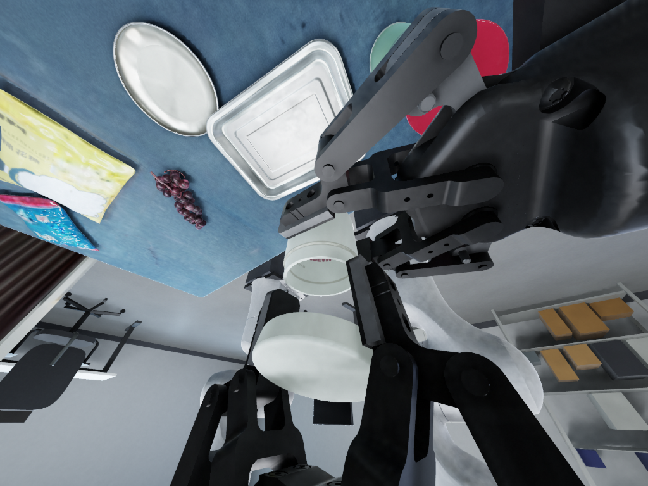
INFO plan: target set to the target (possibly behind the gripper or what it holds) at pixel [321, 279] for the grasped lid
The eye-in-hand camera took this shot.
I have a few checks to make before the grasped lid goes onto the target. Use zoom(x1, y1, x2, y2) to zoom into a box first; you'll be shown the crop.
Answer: zoom(210, 170, 460, 420)
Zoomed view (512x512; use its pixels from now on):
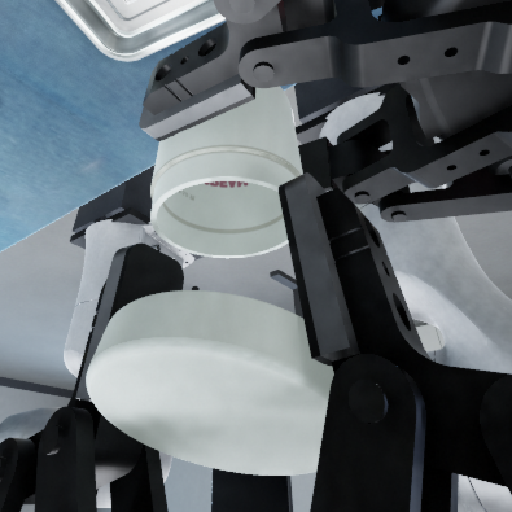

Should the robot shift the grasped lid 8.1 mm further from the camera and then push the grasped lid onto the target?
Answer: Not yet. Swing the grasped lid's back end 9.4 deg to the right and 13.0 deg further from the camera, pivoting on its leading end. Then make that move, and guide it straight on.
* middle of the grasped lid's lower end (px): (226, 367)
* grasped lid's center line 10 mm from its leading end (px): (216, 420)
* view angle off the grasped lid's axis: 64.5 deg
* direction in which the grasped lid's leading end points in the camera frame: [0.16, -0.57, 0.80]
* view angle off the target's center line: 59.1 deg
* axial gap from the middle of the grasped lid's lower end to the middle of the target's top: 39.8 mm
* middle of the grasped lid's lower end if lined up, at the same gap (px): (225, 376)
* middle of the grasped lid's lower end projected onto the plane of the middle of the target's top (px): (228, 209)
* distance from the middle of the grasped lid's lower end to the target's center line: 8.1 mm
